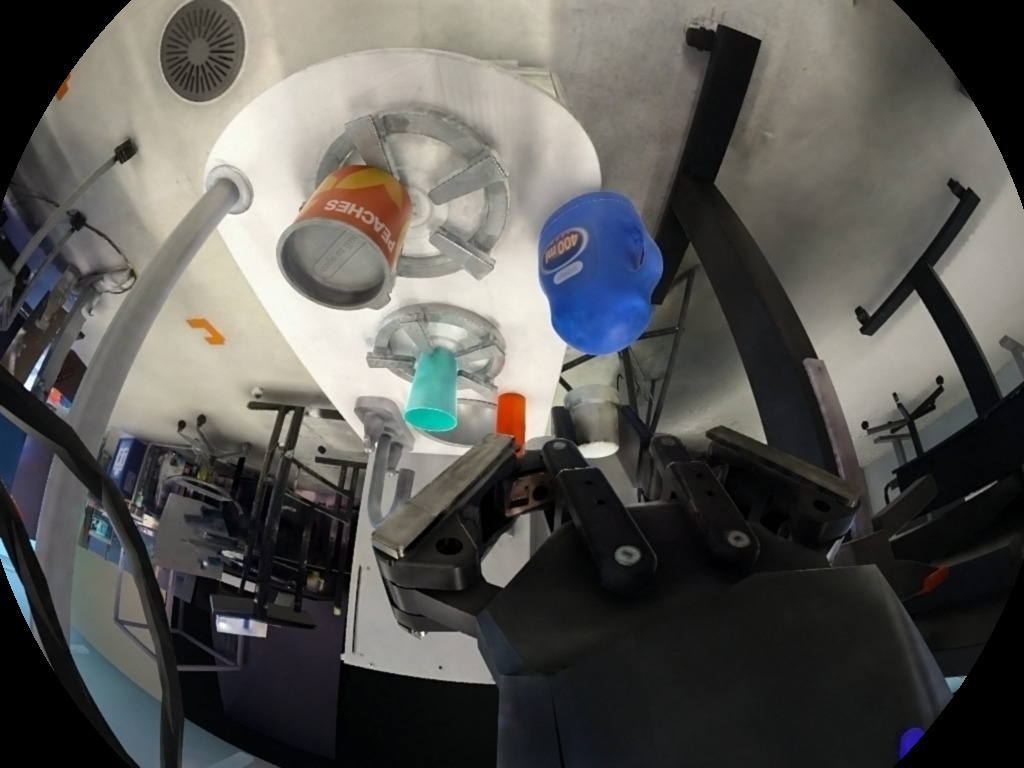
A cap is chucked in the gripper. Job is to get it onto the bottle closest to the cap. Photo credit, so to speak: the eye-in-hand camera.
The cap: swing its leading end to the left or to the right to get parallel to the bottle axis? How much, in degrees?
right, 1°
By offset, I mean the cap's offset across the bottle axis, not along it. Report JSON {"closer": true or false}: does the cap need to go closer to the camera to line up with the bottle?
{"closer": false}
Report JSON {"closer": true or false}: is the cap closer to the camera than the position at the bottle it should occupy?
{"closer": true}
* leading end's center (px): [591, 398]
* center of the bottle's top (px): [610, 345]
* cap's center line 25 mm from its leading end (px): [596, 451]
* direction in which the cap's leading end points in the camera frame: [0.01, -0.86, 0.51]
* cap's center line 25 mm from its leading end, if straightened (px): [595, 450]
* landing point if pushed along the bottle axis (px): [586, 342]
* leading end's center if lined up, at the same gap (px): [617, 400]
